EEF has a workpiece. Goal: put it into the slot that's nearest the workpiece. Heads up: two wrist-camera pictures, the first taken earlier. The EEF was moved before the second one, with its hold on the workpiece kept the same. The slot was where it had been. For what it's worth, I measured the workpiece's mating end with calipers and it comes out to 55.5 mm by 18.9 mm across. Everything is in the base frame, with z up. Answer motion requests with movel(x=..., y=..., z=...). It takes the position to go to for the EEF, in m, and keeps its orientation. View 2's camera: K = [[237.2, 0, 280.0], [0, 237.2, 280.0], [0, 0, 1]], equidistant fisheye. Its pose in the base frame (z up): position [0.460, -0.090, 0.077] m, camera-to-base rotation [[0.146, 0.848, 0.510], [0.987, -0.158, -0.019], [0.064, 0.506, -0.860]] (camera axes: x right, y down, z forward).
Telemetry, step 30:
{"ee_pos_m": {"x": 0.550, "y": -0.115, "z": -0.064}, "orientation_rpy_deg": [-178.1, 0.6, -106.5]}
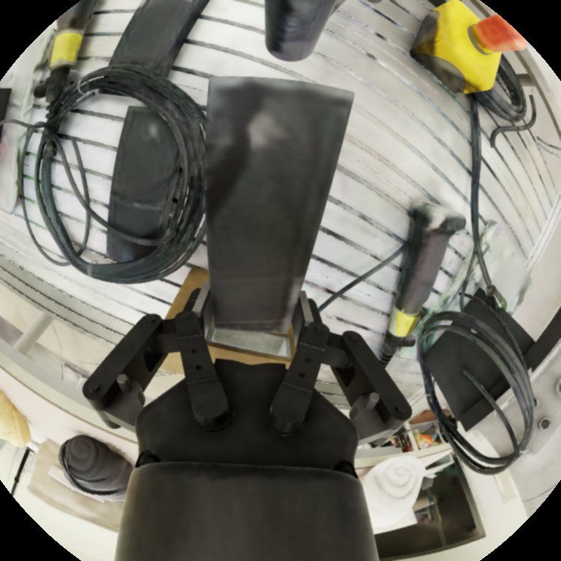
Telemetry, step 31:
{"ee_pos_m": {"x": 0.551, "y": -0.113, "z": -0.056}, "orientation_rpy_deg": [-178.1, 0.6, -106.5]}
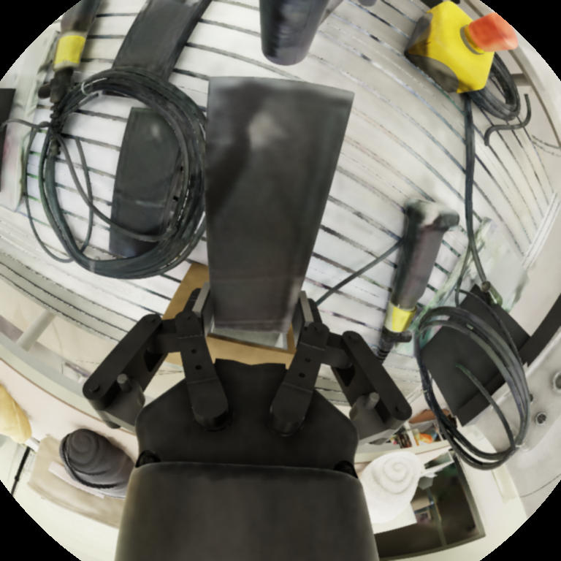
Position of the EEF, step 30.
{"x": 0.550, "y": -0.115, "z": -0.064}

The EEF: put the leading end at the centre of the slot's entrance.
movel(x=0.561, y=-0.118, z=-0.056)
